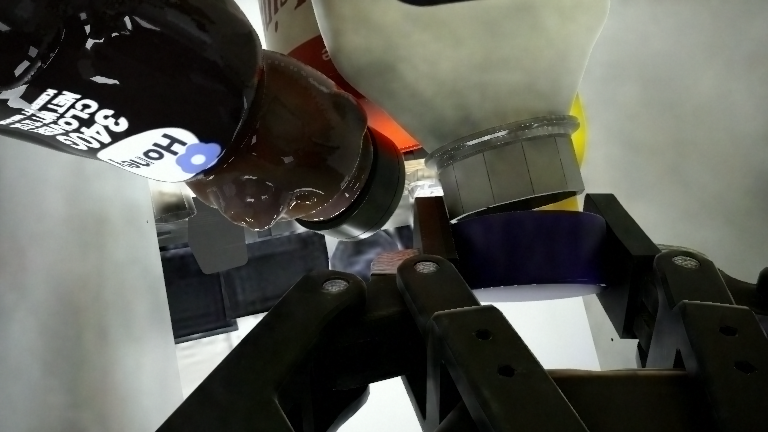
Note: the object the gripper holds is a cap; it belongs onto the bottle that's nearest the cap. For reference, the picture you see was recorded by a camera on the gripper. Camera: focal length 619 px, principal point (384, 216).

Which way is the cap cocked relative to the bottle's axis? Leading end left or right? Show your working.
Leading end at (520, 227)
10 mm back along its center line: (522, 266)
If it were straight, that would be at (529, 266)
The difference has a component of 6.6 px left
At about 4.07 px/mm, that's 6.6 / 4.07 = 1.6 mm
Its tail end leans asin(1.6 / 10) = 9° that way, so its leading end points right
Answer: right
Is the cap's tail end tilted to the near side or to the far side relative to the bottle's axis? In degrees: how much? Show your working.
If it were straight, the cap would be seen about 86° from end-on
It's seen about 78° from end-on
Its tail end leans 86 - 78 = 8° to the near side, so its leading end points to the far side
Answer: near side, 8°
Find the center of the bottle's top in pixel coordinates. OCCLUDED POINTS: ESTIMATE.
(516, 207)
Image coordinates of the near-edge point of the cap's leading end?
(517, 208)
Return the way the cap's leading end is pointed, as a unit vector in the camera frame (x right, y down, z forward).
[-0.02, -0.97, 0.24]
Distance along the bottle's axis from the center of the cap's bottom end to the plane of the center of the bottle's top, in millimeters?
5.4 mm
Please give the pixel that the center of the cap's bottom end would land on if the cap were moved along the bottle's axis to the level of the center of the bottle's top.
(515, 206)
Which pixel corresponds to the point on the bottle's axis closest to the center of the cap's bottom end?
(521, 228)
